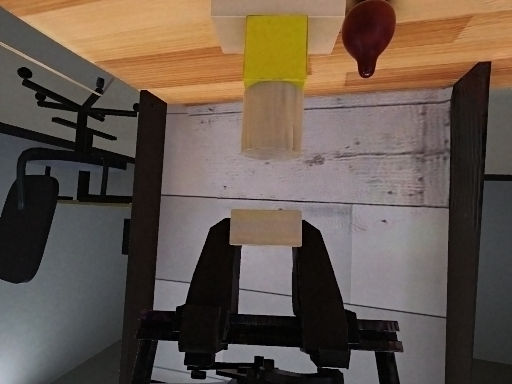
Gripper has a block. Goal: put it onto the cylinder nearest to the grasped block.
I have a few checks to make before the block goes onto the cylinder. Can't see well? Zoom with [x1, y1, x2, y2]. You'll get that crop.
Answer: [150, 100, 320, 270]
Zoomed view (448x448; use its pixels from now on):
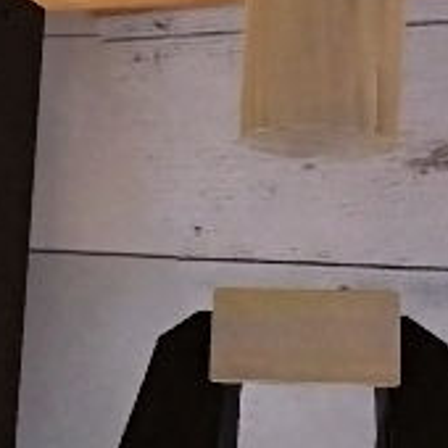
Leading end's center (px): [308, 299]
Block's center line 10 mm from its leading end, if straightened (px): [305, 356]

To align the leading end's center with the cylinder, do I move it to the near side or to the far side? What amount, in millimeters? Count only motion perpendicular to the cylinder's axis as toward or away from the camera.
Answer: Hard to tell from this view: probably between 7 mm to the near side and 4 mm to the far side. A closer look or another angle would help.

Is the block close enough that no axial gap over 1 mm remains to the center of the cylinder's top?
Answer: No
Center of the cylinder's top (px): [318, 146]

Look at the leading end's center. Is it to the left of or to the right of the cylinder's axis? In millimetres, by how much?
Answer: Left, 1 mm

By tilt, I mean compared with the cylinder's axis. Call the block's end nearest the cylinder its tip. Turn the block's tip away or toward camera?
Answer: toward

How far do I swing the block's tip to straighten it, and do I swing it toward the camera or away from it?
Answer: 8.5°, toward the camera
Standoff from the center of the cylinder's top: 28 mm
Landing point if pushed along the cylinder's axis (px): [315, 144]

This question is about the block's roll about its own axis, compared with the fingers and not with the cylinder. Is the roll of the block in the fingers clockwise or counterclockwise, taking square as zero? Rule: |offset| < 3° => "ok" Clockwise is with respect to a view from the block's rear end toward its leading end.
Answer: ok
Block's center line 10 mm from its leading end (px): [307, 356]
